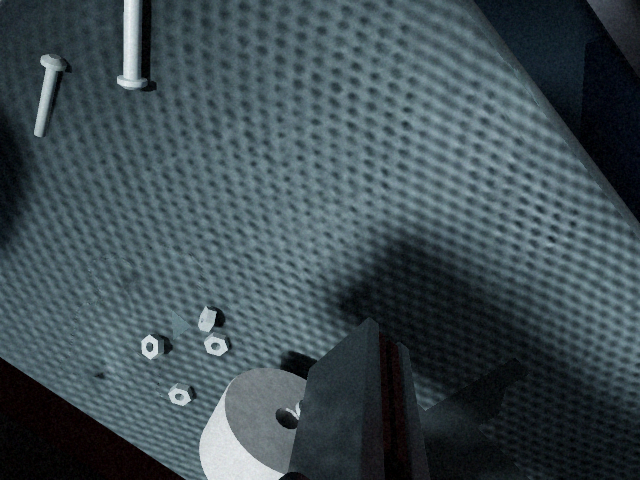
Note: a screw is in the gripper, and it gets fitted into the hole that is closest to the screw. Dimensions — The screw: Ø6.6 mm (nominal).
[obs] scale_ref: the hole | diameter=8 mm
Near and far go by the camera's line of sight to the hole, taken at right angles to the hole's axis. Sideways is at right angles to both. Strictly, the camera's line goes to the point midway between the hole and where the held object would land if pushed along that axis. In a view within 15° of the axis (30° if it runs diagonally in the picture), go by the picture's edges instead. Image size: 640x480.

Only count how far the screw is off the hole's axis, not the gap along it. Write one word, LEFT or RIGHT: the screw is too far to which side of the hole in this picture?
RIGHT
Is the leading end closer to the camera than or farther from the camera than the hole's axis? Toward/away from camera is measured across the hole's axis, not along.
Closer
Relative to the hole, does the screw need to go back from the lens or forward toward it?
Back from the lens, 4.0 mm.
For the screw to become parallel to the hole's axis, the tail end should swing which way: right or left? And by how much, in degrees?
Left, 16°
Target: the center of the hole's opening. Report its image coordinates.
(287, 418)
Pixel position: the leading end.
(301, 414)
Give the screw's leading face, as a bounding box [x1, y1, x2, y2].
[292, 404, 309, 425]
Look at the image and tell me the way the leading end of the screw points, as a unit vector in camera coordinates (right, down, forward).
[-0.67, 0.63, 0.39]
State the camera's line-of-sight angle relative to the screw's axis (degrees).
55°
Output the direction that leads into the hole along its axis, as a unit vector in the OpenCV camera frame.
[-0.44, 0.79, 0.44]
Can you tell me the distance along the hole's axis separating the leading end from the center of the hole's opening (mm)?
7.6 mm
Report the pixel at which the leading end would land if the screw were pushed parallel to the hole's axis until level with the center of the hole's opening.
(290, 431)
